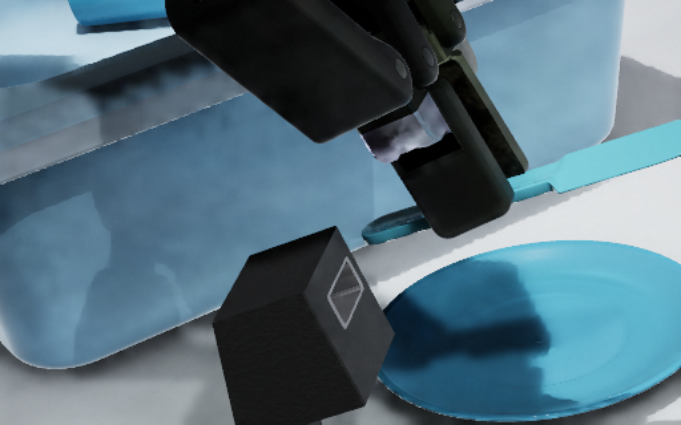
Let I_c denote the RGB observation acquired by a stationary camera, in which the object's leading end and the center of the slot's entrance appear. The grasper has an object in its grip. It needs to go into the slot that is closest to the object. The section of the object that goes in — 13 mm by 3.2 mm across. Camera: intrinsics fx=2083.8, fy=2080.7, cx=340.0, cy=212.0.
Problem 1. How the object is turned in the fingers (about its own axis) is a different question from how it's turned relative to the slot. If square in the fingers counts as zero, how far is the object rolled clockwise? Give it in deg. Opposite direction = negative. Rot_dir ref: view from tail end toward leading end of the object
3
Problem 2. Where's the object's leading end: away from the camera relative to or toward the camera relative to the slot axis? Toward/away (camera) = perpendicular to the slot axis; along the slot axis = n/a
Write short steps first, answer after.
Leading end at [363, 234], slot at [345, 292]
Gap along the axis ≈ 7.5 mm
Pushed straight in, it lands at [338, 243]
Its miss has a component of 8.9 px away from the camera
Scale that way ≈ 1.58 px/mm
Offset = 8.9 / 1.58 = 5.6 mm
Answer: Away
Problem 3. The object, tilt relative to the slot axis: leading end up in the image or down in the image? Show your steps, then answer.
Leading end at [363, 234]
50 mm back along its center line: [540, 180]
If it were straight, that would be at [538, 174]
The difference has a component of 6.2 px down in the image
At about 4.02 px/mm, that's 6.2 / 4.02 = 1.5 mm
Its tail end leans asin(1.5 / 50) = 2° that way, so its leading end points up in the image
Answer: Up
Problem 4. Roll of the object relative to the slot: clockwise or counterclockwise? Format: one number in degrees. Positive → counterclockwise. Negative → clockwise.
-4
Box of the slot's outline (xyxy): [329, 260, 361, 325]
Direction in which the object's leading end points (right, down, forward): [-0.87, 0.27, 0.40]
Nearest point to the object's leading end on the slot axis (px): [371, 284]
